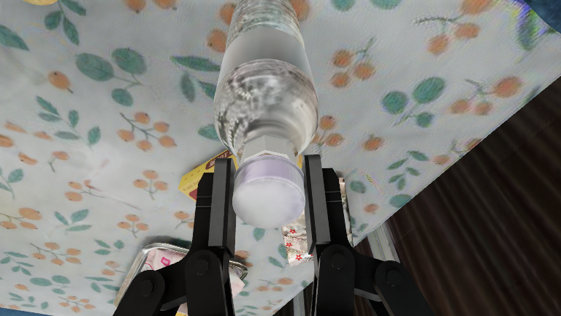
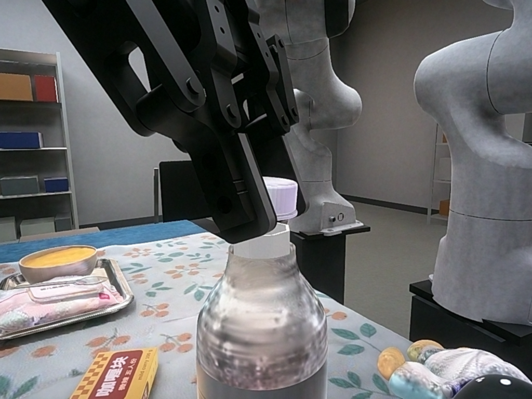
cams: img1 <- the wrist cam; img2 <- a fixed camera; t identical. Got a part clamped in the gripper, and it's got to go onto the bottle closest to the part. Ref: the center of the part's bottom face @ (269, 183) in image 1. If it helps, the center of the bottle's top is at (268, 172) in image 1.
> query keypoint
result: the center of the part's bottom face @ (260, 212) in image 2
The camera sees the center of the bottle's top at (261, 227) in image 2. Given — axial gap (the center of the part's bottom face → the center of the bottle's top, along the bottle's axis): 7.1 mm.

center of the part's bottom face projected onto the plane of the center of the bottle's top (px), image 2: (261, 228)
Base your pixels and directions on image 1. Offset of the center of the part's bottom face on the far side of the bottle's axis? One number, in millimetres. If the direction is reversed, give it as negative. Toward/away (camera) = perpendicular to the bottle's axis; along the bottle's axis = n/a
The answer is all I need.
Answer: 0
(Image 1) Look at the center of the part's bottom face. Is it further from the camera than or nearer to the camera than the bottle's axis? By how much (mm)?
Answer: 0 mm
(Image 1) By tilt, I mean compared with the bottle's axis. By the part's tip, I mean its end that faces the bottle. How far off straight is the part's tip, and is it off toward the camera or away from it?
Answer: 3°, away from the camera
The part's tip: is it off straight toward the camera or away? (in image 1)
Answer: Away, by 3°.
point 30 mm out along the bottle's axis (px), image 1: (269, 225)
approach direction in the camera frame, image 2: [0.01, 0.99, 0.17]
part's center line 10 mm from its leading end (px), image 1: (269, 199)
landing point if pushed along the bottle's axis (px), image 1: (268, 172)
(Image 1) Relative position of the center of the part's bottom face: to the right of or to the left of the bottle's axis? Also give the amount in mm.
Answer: 0 mm
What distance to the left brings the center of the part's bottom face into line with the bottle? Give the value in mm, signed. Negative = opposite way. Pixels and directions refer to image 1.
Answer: 0
